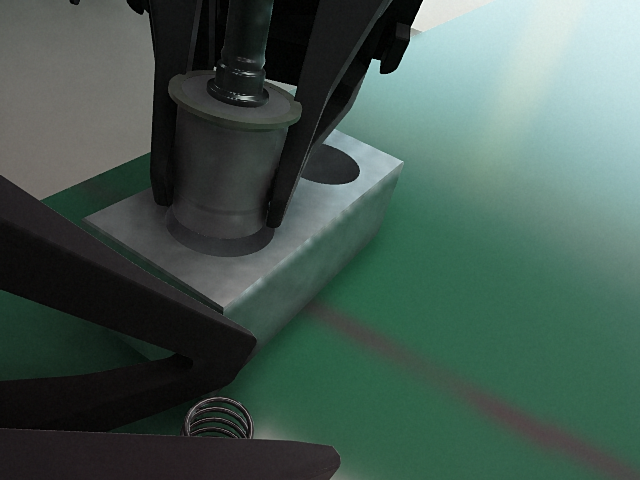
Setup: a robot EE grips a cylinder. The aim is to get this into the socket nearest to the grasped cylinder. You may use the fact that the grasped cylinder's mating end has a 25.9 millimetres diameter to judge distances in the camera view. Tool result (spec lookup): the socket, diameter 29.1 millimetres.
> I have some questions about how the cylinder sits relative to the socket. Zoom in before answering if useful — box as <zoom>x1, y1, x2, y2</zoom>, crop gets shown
<zoom>60, 0, 410, 350</zoom>
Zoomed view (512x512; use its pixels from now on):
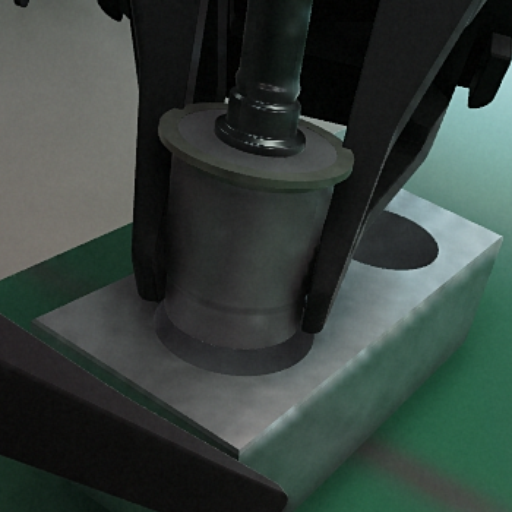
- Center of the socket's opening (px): (235, 324)
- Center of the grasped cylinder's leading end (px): (233, 310)
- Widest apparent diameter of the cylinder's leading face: 137 px
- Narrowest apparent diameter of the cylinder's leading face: 72 px
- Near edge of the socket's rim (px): (229, 375)
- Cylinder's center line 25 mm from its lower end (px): (253, 183)
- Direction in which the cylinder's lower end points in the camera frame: [-0.23, 0.80, 0.55]
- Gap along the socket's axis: 3.1 mm
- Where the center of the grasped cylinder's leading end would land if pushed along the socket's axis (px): (231, 324)

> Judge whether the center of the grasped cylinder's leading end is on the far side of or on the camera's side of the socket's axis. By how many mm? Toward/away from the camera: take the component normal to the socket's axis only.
0.0 mm

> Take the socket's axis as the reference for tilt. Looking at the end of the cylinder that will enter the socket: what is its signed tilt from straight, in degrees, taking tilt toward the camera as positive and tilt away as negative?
2°

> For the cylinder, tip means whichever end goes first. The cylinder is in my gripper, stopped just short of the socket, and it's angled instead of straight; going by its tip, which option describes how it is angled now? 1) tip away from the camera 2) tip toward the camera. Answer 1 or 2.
2

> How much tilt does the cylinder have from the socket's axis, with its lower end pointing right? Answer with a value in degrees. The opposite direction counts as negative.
-1
